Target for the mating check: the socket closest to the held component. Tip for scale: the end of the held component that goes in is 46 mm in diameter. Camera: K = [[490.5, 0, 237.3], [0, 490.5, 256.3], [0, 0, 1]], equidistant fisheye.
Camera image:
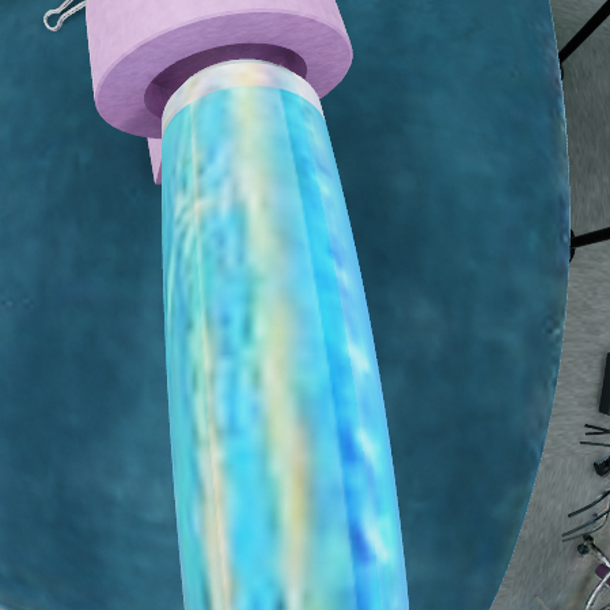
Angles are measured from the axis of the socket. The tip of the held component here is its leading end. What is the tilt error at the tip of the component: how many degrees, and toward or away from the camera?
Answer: 20.0° away from the camera
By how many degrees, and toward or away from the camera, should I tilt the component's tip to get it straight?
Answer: 20.0 degrees, toward the camera.
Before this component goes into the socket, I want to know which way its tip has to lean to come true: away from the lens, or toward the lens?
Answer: Toward the lens
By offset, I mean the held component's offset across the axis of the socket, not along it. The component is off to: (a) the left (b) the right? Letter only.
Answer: b
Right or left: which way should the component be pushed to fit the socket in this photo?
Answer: It should be pushed to the left.
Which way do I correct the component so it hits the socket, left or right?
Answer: left
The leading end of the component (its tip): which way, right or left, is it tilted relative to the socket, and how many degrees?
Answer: Right, 4.4°
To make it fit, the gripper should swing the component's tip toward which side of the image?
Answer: Left
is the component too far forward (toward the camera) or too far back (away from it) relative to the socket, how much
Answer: too far forward, 2.5 mm
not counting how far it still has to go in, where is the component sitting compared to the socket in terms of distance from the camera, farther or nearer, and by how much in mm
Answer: nearer, 2.5 mm
